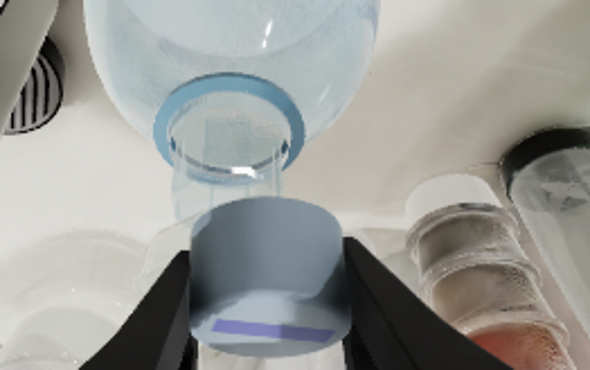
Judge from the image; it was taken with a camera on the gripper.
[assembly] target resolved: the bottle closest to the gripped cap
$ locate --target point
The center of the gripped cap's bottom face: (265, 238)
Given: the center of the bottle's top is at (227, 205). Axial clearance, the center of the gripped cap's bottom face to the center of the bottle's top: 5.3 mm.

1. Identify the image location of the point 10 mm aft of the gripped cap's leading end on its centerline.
(268, 289)

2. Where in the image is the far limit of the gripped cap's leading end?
(264, 273)

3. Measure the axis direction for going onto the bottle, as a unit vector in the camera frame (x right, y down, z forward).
[0.02, -0.65, 0.76]

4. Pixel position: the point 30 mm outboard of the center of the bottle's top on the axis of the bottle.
(224, 361)

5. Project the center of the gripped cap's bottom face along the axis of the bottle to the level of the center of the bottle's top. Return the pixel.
(265, 215)

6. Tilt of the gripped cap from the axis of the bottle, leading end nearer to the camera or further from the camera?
Nearer

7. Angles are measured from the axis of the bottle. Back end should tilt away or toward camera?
toward

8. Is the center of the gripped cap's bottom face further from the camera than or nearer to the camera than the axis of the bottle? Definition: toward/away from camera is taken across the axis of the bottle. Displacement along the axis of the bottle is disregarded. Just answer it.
Further

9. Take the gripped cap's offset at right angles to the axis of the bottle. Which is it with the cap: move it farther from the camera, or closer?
Move it closer to the camera, 3.3 mm.
